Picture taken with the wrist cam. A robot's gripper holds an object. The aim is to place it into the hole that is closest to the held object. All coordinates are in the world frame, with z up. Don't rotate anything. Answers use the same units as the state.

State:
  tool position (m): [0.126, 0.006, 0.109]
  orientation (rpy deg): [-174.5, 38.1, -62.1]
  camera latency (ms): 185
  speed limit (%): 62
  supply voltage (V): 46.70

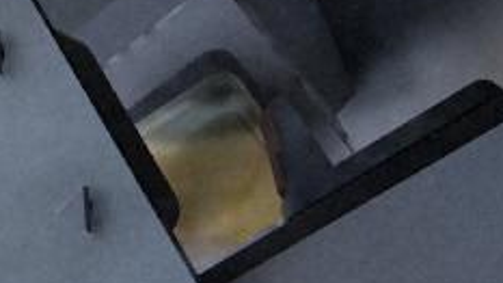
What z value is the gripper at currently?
0.109 m
